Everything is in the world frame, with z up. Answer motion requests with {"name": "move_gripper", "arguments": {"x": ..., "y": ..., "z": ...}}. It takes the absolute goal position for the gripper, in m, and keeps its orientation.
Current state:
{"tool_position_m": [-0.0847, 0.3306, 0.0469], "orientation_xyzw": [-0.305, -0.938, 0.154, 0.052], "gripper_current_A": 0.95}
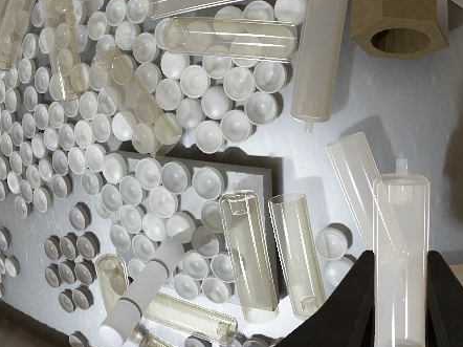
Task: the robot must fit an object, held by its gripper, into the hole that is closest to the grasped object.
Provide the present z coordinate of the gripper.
0.0469
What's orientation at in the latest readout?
[-0.305, -0.938, 0.154, 0.052]
